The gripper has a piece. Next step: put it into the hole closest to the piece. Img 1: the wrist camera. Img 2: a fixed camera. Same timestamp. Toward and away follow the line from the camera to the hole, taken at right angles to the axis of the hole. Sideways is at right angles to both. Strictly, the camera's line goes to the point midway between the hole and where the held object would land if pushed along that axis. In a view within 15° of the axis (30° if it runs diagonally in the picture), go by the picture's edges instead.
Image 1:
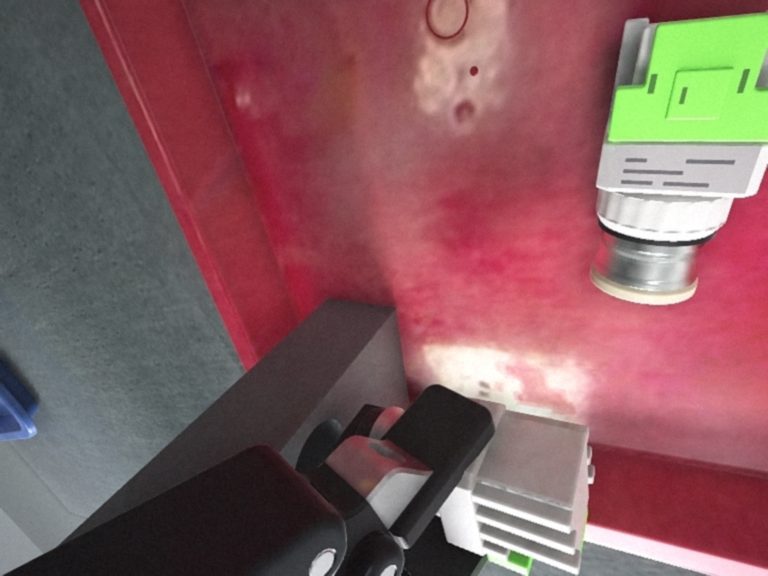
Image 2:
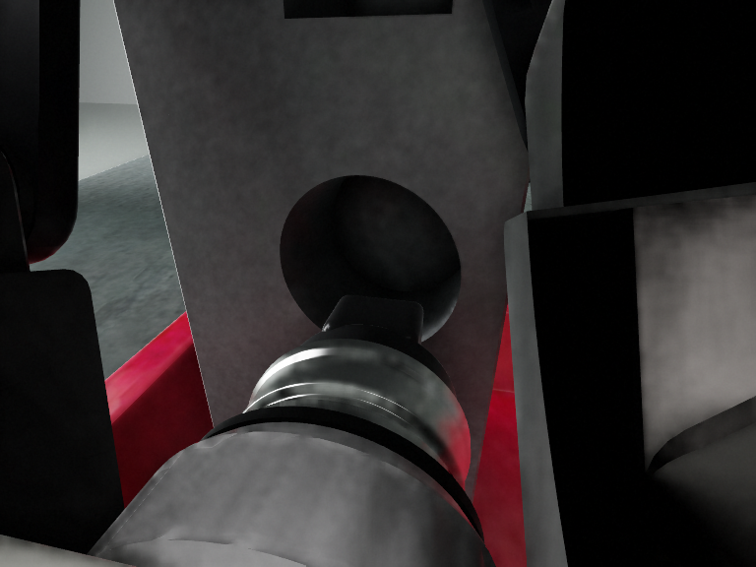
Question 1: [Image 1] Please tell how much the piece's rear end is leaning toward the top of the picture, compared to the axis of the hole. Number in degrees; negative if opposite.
1

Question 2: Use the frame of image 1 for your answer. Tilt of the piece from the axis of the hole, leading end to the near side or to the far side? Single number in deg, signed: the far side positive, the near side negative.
7

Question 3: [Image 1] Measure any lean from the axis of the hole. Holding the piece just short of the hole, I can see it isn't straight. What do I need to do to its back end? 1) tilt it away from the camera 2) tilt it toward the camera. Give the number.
1

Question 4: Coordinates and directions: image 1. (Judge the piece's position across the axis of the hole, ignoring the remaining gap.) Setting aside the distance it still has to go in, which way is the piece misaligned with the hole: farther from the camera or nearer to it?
Farther

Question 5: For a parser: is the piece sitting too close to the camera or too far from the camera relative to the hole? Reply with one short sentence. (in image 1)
It is too far from the camera.
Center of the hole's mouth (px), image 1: [320, 462]
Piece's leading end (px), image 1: [352, 434]
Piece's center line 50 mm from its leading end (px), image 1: [497, 477]
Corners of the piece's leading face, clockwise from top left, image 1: [364, 401], [372, 424], [338, 471], [329, 446]
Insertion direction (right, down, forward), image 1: [-0.89, -0.11, 0.45]
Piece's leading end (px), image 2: [380, 362]
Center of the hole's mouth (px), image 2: [365, 271]
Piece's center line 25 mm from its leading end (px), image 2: [327, 525]
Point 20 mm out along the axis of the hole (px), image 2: [304, 347]
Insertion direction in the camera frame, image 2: [0.29, -0.43, 0.85]
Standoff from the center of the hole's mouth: 7.3 mm
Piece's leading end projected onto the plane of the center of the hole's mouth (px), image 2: [393, 335]
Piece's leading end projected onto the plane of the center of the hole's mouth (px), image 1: [334, 429]

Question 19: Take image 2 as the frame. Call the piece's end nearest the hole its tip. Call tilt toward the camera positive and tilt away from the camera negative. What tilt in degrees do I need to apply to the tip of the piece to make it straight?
+6°

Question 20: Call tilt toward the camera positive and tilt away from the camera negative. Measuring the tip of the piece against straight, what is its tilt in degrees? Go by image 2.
-6°
